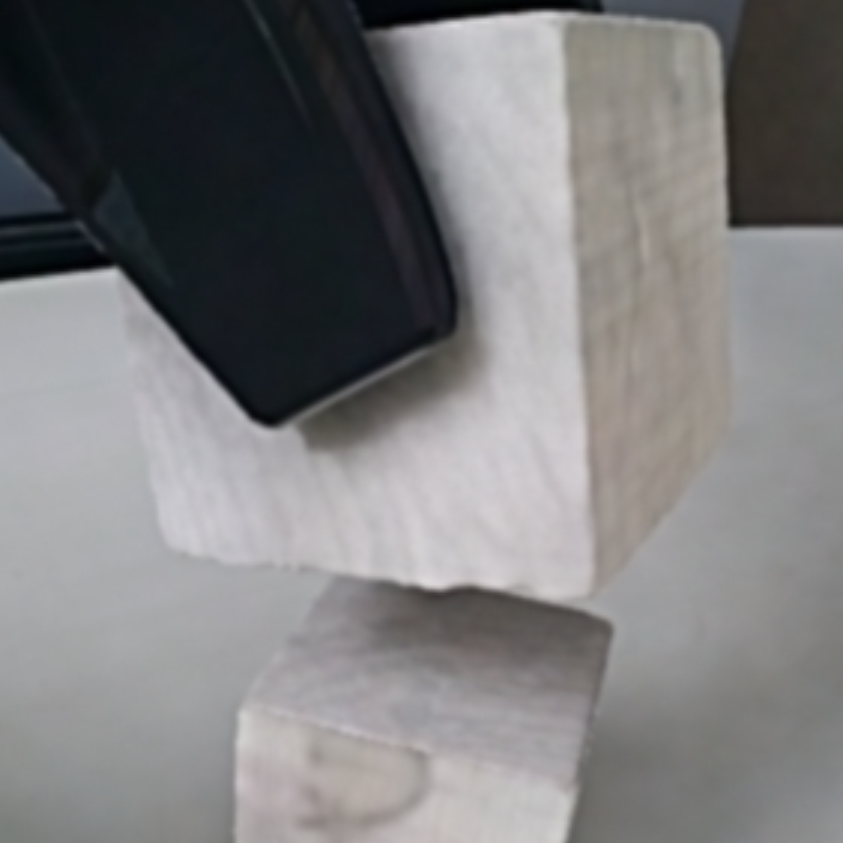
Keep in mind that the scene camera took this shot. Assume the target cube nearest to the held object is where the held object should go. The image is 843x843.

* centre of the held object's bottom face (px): (469, 490)
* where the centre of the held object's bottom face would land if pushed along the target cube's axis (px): (443, 652)
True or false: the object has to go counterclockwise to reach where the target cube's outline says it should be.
True.
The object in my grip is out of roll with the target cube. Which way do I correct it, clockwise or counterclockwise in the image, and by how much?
Counterclockwise, by 13.2°.
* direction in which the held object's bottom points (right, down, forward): [0.06, 0.92, 0.39]
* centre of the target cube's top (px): (445, 654)
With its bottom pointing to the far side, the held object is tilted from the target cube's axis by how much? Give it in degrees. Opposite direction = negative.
-5.1
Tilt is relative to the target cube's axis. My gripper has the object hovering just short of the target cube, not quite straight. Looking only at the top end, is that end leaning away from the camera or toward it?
Away from the camera.
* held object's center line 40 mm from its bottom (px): (435, 128)
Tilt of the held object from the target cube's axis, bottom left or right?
right
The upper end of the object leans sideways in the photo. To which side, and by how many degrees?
Left, 14.2°
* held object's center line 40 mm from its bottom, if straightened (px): (530, 134)
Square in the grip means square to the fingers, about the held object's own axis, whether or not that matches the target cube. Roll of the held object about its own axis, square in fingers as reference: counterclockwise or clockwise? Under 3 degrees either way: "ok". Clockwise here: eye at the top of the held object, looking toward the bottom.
ok
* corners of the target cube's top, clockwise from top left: (342, 548), (618, 613), (579, 788), (236, 701)
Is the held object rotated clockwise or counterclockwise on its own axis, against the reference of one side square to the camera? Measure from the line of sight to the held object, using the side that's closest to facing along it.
clockwise
